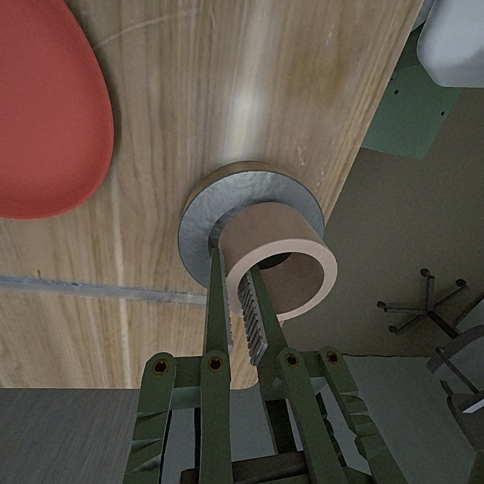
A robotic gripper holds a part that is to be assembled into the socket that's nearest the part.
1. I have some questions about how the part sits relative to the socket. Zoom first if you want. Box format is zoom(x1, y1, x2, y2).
zoom(170, 100, 390, 320)
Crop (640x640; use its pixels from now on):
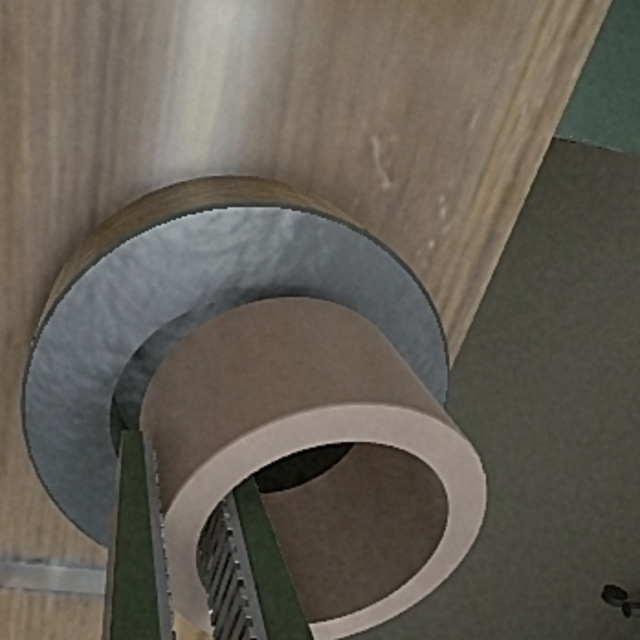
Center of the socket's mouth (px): [241, 422]
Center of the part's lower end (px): [273, 418]
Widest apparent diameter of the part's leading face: 270 px
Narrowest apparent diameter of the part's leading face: 210 px
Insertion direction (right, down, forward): [-0.10, -0.50, 0.86]
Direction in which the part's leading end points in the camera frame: [-0.15, -0.57, 0.81]
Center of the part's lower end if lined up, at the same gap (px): [245, 439]
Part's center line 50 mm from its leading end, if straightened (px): [314, 530]
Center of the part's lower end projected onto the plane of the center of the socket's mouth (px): [267, 402]
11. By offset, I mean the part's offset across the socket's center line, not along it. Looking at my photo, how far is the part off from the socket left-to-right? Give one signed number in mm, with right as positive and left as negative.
+9.6 mm
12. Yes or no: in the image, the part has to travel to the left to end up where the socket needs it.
Yes
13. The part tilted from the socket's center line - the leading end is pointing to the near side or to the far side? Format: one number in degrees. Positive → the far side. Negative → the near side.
-6
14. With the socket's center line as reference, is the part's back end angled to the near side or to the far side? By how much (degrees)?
Far side, 6°
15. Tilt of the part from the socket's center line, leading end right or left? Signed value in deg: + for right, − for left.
-1
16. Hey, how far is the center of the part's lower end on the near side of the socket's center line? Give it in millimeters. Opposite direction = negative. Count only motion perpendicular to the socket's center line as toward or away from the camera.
+4.2
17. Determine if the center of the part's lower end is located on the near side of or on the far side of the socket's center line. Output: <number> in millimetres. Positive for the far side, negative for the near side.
-4.2
